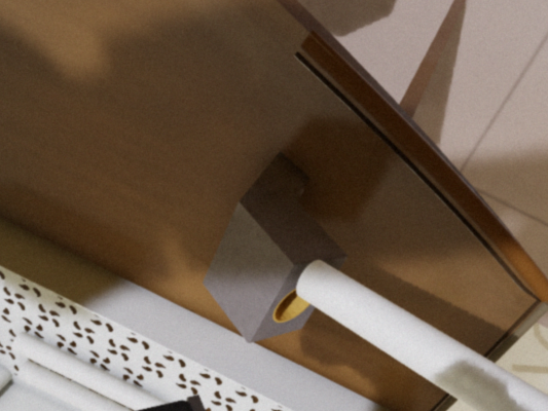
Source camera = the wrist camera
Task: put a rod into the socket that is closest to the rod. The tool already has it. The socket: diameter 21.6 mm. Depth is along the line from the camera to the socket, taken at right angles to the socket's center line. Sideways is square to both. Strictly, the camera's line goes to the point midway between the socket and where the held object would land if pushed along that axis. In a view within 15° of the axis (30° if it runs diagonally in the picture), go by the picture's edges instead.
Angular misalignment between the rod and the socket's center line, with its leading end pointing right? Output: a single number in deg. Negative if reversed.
-15

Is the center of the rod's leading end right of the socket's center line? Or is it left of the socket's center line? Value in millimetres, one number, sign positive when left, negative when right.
-11.6

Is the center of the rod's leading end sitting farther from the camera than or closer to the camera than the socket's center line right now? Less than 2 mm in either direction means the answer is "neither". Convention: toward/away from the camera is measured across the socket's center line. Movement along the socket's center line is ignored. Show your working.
Leading end at (310, 278), socket at (295, 303)
Gap along the axis ≈ 3.8 mm
Pushed straight in, it lands at (304, 272)
Its miss has a component of 17.5 px closer to the camera
Scale that way ≈ 1.02 px/mm
Offset = 17.5 / 1.02 = 17.2 mm
=> closer

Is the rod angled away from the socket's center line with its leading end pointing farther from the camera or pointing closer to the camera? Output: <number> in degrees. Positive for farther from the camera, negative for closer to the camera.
3

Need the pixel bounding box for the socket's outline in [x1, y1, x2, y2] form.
[275, 285, 315, 320]

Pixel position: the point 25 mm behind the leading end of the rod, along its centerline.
(359, 309)

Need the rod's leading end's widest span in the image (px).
42

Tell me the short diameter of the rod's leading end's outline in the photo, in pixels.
19

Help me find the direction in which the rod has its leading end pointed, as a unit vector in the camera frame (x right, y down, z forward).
[-0.74, -0.49, 0.45]

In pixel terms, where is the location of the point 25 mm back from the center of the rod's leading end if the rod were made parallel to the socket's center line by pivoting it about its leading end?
(348, 322)

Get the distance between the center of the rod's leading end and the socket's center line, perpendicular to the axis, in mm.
20.7
